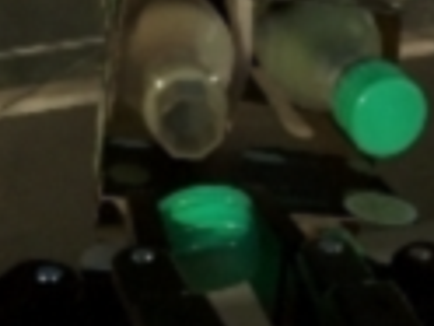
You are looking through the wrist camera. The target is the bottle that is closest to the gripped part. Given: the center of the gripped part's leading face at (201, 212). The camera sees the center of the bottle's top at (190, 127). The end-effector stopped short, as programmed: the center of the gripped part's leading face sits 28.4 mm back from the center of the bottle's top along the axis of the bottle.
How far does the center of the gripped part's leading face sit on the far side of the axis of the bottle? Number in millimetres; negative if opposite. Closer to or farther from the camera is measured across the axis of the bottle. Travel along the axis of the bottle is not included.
10.8
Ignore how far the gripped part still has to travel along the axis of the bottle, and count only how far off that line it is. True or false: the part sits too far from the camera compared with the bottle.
True
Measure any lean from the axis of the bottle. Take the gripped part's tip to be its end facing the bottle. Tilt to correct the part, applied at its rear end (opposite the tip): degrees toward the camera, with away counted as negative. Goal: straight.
26.7°
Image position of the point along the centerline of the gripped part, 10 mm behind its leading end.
(206, 247)
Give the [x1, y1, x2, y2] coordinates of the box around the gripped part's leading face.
[150, 183, 252, 238]
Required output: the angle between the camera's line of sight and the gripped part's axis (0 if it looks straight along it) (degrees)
58.9
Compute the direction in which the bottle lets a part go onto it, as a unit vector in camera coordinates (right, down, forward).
[0.05, -0.39, 0.92]
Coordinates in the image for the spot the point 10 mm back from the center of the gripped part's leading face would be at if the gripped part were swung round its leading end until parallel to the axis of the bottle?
(206, 234)
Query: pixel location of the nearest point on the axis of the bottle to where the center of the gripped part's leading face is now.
(202, 173)
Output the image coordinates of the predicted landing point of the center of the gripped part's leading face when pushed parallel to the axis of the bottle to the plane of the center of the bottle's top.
(190, 162)
